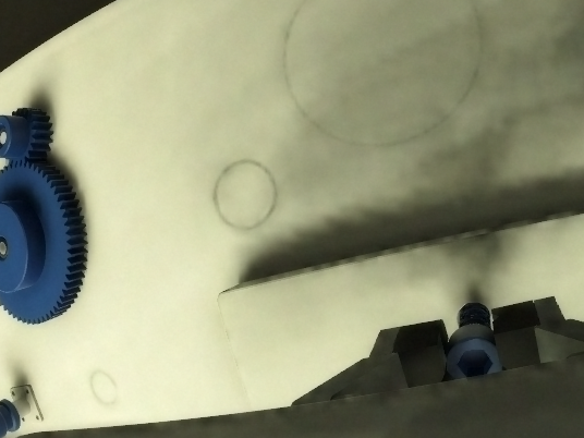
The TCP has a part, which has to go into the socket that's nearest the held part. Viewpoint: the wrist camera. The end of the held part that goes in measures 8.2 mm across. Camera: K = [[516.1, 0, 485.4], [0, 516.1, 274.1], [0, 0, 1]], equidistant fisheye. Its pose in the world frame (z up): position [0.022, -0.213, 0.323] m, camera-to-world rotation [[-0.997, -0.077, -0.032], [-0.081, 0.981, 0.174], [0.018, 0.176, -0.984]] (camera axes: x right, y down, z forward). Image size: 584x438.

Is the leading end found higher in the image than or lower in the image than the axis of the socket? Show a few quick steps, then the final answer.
Leading end at [475, 316], socket at [473, 318]
Gap along the axis ≈ 3.6 mm
Pushed straight in, it lands at [475, 312]
Its miss has a component of 6.1 px toward the top of the picture
Scale that way ≈ 3.51 px/mm
Offset = 6.1 / 3.51 = 1.7 mm
=> higher
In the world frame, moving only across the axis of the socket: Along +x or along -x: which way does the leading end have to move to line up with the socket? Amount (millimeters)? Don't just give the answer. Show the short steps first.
Move right ≈ -0.3 mm, along [-1.00, -0.08, 0.00]
Move toward the bottom of the picture ≈ 1.7 mm, along [-0.08, 1.00, 0.00]
x: -0.3 × -1.0 + 1.7 × -0.08 = 0.2 mm
=> +x, 0.2 mm
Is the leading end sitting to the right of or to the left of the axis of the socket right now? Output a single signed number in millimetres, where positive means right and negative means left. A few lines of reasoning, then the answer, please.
Leading end at [475, 316], socket at [473, 318]
Gap along the axis ≈ 3.6 mm
Pushed straight in, it lands at [475, 312]
Its miss has a component of 1.2 px right
Scale that way ≈ 3.63 px/mm
Offset = 1.2 / 3.63 = 0.3 mm
=> +0.3
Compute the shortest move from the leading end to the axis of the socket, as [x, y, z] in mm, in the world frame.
[0.2, 1.8, 0.0]
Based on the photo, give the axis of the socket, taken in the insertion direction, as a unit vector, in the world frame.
[0.00, 0.00, -1.00]
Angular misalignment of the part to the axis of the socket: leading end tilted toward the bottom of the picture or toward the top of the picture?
up
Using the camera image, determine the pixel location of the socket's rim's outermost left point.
[457, 318]
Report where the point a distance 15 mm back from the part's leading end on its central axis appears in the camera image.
[474, 339]
